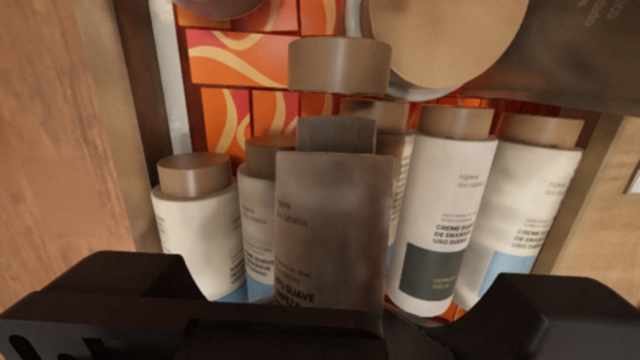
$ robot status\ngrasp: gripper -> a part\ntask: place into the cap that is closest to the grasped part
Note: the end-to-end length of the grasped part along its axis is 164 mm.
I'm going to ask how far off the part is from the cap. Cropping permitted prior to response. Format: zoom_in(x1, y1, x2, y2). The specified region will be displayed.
zoom_in(150, 0, 510, 360)
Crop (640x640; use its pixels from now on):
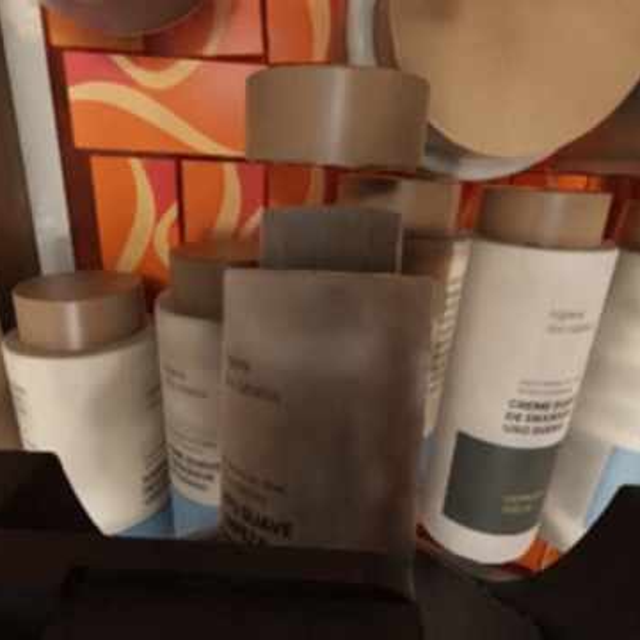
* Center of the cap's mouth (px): (332, 166)
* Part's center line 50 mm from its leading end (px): (322, 390)
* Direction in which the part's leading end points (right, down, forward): [0.04, -0.99, -0.12]
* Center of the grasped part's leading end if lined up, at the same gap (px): (329, 216)
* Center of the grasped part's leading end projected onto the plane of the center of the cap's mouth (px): (334, 166)
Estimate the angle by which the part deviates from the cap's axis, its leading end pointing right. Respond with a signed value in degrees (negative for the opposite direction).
-1.0
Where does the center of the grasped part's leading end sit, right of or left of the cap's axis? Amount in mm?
Right, 0.6 mm
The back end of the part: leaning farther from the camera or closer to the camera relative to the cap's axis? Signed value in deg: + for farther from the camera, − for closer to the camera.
-12.5
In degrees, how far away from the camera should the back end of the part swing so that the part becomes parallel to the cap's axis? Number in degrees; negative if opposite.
12.5
